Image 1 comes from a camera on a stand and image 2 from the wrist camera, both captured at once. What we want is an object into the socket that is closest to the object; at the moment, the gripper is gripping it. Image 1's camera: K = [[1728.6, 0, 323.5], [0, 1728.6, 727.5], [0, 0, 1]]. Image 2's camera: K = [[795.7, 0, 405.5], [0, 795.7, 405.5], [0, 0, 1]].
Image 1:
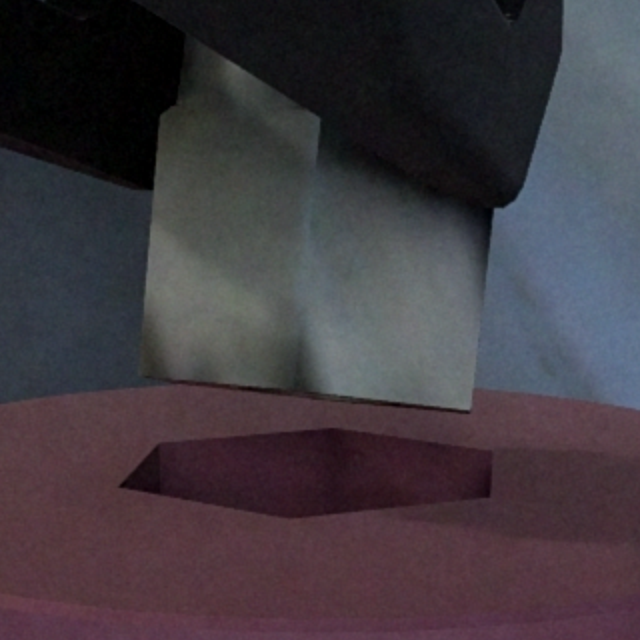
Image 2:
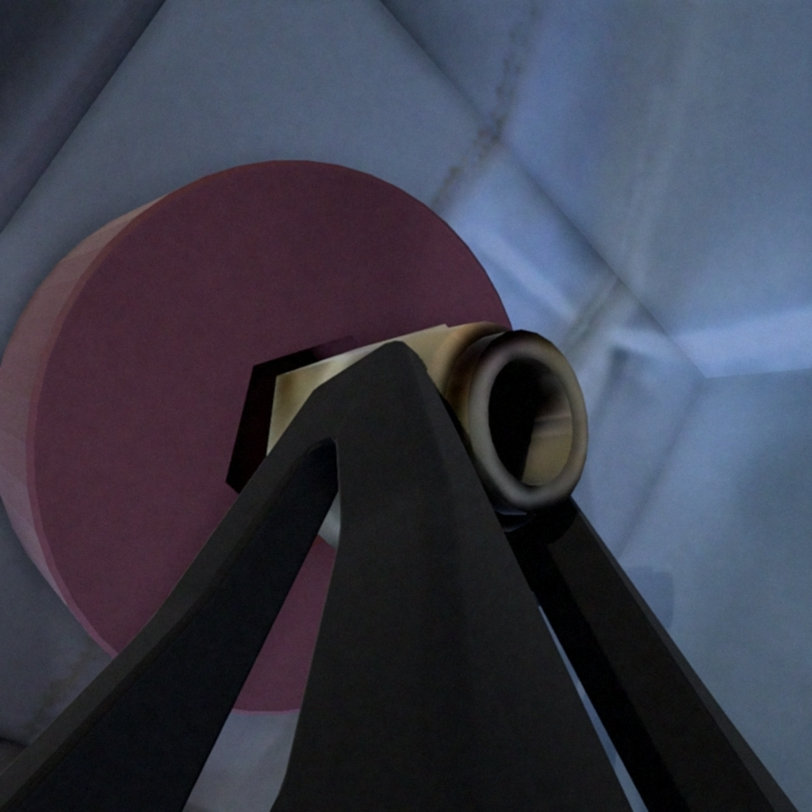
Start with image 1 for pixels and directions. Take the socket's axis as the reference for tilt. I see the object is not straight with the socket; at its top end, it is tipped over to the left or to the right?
It is tipped to the right.
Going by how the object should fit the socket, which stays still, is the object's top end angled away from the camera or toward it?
The top end is angled 11 degrees away from the camera.
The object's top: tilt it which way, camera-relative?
Toward the camera.
